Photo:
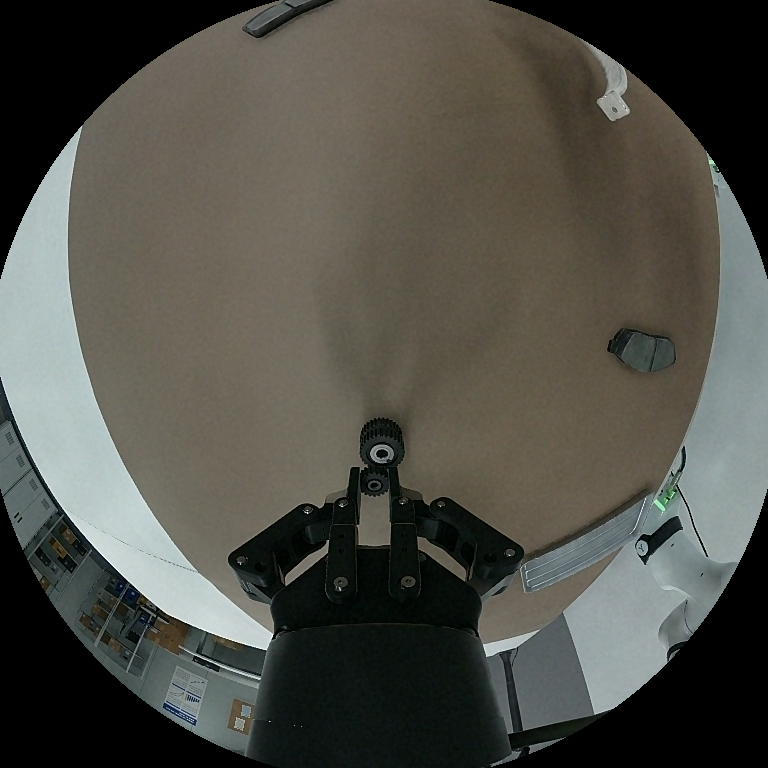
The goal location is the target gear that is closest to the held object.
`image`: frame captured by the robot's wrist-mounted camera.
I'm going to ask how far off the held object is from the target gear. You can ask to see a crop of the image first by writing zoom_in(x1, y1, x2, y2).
zoom_in(300, 410, 420, 530)
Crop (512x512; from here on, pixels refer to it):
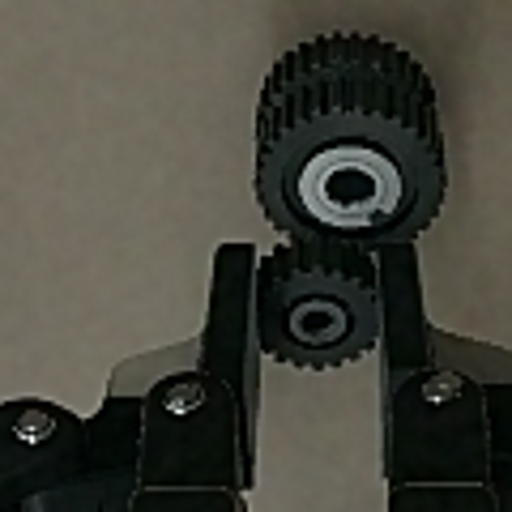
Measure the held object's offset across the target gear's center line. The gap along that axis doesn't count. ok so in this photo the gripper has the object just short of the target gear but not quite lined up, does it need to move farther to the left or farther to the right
farther to the right
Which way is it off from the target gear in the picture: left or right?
Left
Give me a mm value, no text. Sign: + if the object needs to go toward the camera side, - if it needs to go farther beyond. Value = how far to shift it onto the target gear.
13.6
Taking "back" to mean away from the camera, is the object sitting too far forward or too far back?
too far back
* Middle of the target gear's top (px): [350, 187]
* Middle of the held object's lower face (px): [315, 286]
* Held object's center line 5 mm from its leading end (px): [316, 304]
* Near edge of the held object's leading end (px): [317, 232]
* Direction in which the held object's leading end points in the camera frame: [-0.07, -0.31, 0.95]
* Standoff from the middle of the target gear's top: 10.1 mm
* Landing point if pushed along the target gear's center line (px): [318, 248]
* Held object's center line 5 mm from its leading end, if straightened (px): [314, 306]
